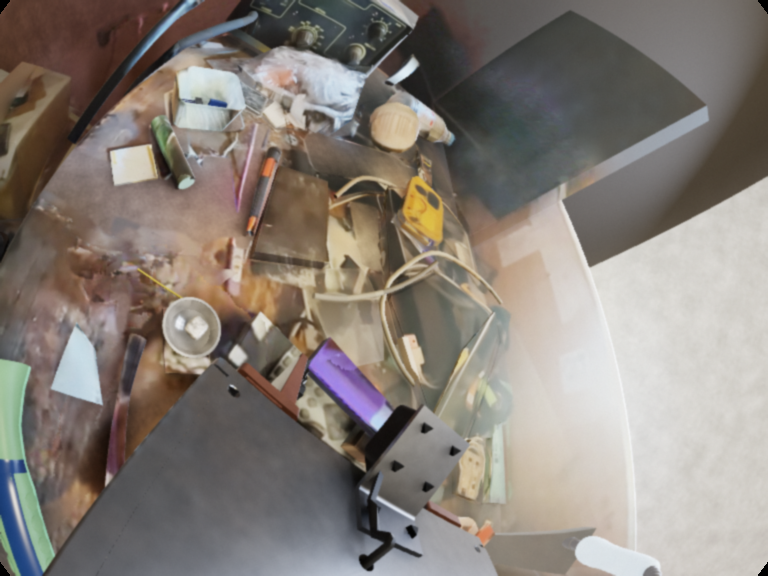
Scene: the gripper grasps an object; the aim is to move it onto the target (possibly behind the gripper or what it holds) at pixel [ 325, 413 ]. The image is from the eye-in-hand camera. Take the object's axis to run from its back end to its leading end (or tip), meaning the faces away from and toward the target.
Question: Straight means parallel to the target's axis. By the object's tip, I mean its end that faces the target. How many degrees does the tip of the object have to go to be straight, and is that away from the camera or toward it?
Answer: 5°, toward the camera
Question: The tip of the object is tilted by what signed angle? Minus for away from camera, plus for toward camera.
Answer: -5°
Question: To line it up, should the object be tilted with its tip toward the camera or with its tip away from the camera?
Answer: Tilt it 5° with its tip toward the camera.
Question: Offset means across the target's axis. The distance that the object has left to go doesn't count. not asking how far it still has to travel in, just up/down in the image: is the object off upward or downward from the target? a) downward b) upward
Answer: b
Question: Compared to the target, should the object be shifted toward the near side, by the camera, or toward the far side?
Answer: Toward the near side, 4.0 mm.
